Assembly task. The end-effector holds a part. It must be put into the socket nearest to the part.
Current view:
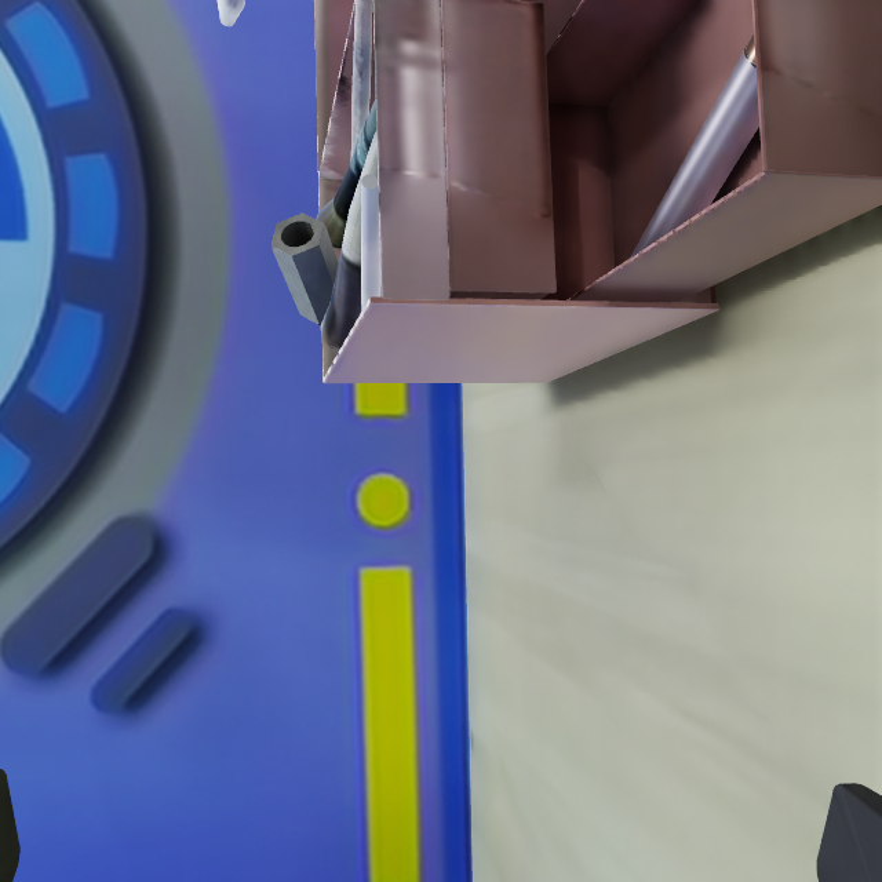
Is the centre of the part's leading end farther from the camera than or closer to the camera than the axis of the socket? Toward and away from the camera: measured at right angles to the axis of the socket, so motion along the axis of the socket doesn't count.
farther

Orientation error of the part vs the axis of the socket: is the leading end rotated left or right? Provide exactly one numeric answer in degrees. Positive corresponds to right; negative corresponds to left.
-28

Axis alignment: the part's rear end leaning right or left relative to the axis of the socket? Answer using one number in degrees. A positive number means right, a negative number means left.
28

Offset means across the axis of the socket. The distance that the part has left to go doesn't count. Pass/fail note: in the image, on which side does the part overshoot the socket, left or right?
Right

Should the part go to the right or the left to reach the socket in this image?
The left

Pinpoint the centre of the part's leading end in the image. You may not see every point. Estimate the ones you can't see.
(226, 23)

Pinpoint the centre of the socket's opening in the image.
(297, 233)

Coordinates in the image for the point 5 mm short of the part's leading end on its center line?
(229, 8)

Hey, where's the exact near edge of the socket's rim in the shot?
(301, 245)

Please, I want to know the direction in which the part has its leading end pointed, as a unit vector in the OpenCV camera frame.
[-0.34, 0.56, 0.75]

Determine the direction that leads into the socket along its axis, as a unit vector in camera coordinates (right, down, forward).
[0.12, 0.49, 0.86]

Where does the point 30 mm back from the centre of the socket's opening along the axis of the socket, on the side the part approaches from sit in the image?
(276, 179)

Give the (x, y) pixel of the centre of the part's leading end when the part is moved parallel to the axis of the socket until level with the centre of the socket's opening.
(303, 228)

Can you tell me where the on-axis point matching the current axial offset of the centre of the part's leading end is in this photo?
(219, 28)
